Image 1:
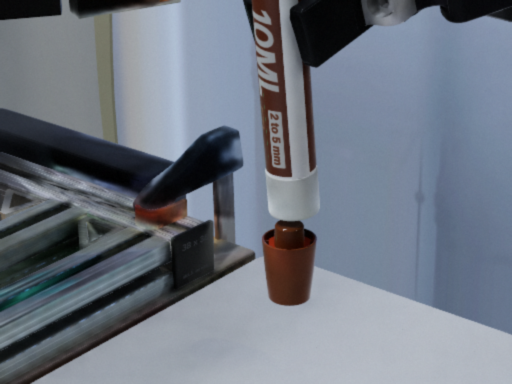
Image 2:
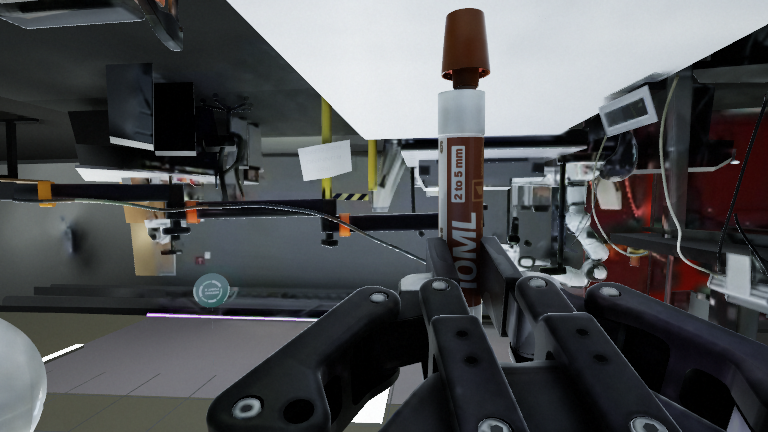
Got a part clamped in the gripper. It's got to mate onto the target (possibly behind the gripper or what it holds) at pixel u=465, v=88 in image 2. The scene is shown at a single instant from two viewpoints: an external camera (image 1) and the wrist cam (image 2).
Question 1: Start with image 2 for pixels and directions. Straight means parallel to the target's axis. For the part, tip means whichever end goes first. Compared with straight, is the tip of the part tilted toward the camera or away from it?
The tip is tilted 5° toward the camera.

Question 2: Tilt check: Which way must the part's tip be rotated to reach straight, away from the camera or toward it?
The tip must be rotated 5° away from the camera.

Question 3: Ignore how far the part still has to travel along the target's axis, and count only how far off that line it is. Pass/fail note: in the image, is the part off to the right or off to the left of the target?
Off to the left

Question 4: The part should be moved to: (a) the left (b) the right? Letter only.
b

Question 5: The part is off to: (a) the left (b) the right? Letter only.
a

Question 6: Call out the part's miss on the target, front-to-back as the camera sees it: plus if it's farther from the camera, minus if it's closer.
-5.7 mm

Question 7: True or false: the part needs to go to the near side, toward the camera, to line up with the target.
False

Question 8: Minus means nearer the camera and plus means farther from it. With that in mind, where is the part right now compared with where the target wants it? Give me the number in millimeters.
-5.7 mm
